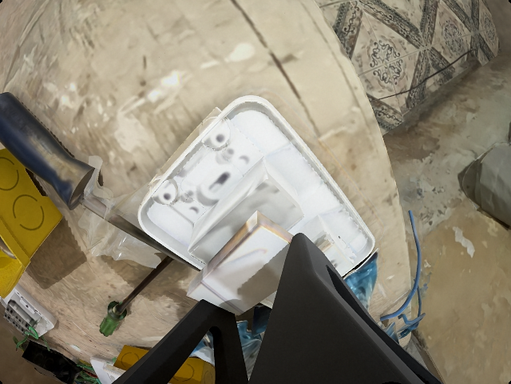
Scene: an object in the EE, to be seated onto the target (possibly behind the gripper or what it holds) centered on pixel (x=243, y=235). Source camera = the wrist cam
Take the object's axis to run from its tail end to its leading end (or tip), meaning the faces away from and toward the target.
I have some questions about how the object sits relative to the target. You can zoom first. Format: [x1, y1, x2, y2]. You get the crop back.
[120, 120, 310, 310]
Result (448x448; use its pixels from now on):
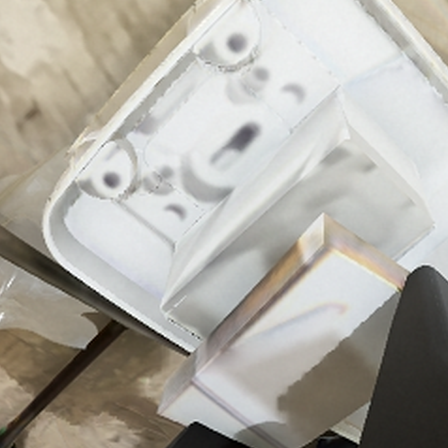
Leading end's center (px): (300, 350)
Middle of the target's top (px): (291, 272)
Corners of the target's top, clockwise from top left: (154, 310), (348, 135), (439, 225), (250, 371)
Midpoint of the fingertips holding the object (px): (327, 368)
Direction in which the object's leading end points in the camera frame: [-0.01, -0.44, 0.90]
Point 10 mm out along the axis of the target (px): (296, 311)
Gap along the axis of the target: 9 mm
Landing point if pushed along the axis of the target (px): (296, 315)
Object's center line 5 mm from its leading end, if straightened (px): (302, 372)
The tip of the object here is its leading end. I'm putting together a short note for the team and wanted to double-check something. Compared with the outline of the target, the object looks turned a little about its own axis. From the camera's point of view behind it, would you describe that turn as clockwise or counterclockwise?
Counterclockwise
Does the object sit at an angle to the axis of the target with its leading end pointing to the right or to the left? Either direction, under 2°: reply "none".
Right
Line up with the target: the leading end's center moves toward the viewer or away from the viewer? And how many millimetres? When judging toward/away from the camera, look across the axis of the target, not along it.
Toward, 10 mm
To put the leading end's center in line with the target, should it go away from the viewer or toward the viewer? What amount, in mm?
Toward, 10 mm
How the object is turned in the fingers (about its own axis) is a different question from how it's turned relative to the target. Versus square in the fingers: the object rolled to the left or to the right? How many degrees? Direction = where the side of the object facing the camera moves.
Left, 7°
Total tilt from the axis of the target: 6°
